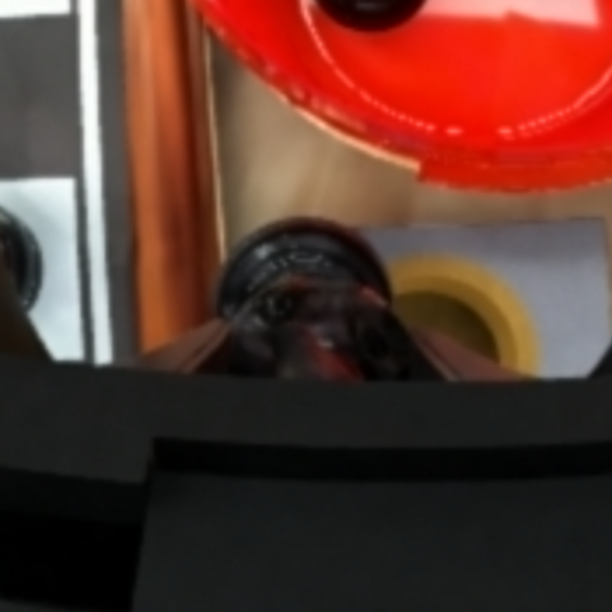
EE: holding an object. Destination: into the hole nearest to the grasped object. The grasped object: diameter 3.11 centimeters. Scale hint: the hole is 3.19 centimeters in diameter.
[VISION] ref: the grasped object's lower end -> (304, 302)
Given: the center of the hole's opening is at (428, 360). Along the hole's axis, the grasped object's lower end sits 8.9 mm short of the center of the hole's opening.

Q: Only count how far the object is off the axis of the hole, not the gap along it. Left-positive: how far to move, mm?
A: -21.8 mm
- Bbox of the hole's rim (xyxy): [338, 275, 517, 446]
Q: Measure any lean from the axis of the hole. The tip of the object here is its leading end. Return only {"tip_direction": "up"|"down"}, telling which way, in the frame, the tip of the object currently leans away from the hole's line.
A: {"tip_direction": "up"}
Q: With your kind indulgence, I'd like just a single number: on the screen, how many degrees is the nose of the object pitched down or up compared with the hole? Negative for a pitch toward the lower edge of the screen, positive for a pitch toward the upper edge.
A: +18°
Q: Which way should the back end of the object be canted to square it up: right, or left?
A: It should be canted left.
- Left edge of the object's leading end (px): (213, 302)
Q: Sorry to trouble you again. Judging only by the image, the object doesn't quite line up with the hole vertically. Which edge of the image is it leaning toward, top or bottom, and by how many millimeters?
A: Top, 10.4 mm
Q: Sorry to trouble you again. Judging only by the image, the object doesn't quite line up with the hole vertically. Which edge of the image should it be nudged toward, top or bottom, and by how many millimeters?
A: Bottom, 10.4 mm
